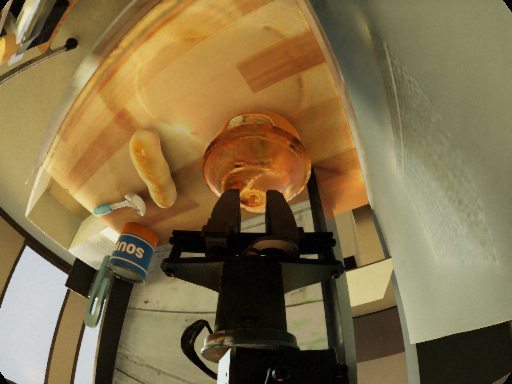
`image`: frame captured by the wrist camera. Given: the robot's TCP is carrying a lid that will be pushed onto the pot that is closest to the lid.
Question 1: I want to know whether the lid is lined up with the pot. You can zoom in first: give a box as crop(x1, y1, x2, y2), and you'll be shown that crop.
crop(140, 70, 340, 270)
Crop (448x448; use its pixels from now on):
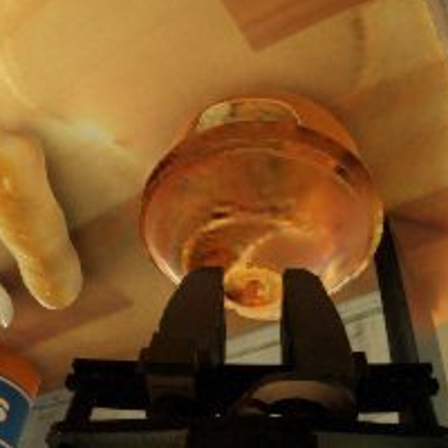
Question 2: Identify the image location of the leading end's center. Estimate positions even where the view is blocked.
(256,237)
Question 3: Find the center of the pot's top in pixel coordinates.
(260,230)
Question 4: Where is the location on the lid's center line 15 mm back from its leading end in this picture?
(255,268)
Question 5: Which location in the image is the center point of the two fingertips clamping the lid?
(255,295)
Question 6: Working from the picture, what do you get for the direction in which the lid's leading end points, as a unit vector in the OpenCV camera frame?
[0.01, -0.75, 0.66]
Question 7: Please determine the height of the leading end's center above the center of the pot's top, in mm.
5
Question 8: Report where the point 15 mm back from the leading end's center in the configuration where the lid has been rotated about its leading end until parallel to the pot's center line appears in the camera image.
(254,266)
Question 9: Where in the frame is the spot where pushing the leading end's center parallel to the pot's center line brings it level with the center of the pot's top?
(256,228)
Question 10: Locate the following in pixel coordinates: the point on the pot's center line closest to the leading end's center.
(259,239)
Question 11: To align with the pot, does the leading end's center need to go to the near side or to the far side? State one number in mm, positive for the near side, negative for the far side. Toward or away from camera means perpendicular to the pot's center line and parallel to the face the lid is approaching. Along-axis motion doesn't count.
-1
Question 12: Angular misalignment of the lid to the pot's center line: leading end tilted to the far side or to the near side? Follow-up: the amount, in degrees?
4 deg to the near side
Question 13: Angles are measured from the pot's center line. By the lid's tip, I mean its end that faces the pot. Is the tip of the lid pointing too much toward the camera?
Yes
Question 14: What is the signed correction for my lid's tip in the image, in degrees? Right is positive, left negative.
2°
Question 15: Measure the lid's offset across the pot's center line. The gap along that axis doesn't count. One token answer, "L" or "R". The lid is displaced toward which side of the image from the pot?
L
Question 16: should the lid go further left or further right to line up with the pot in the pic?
further right
